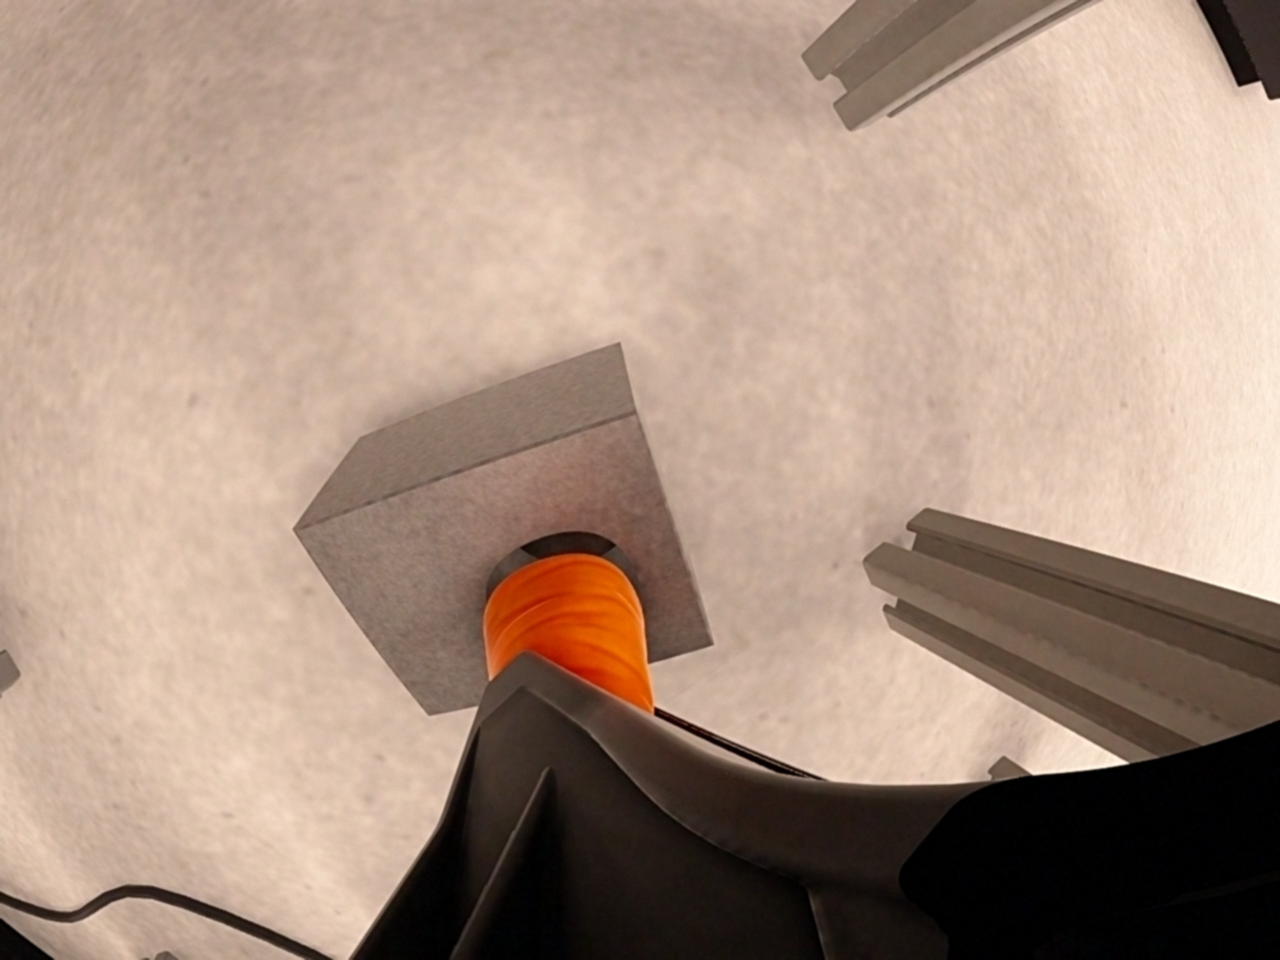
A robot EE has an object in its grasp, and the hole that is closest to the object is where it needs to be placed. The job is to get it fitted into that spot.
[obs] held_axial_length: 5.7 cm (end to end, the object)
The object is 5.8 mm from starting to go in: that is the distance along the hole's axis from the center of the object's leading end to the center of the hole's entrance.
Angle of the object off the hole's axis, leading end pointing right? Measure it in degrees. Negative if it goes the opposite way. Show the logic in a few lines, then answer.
Leading end at [563, 616]
10 mm back along its center line: [565, 649]
If it were straight, that would be at [562, 651]
The difference has a component of 2.5 px right
At about 5.41 px/mm, that's 2.5 / 5.41 = 0.5 mm
Its rear end leans asin(0.5 / 10) = 3° that way, so its leading end points left
Final answer: -3
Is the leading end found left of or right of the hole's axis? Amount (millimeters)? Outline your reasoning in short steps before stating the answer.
Leading end at [563, 616], hole at [563, 596]
Gap along the axis ≈ 5.8 mm
Pushed straight in, it lands at [563, 597]
Its miss has a component of 0.0 px left
Scale that way ≈ 4.86 px/mm
Offset = 0.0 / 4.86 = 0.0 mm
Final answer: 0.0 mm
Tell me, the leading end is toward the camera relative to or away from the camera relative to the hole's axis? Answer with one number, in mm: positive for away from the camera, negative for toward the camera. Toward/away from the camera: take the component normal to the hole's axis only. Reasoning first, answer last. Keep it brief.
Leading end at [563, 616], hole at [563, 596]
Gap along the axis ≈ 5.8 mm
Pushed straight in, it lands at [563, 597]
Its miss has a component of 1.1 px away from the camera
Scale that way ≈ 3.72 px/mm
Offset = 1.1 / 3.72 = 0.3 mm
Final answer: 0.3
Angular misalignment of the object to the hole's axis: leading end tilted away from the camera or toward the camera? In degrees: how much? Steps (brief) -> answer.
If it were straight, the object would be seen about 41° from end-on
It's seen about 38° from end-on
Its rear end leans 41 - 38 = 3° toward the camera, so its leading end points away from the camera
Final answer: Away, 3°
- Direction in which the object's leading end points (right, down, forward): [-0.14, -0.42, 0.90]
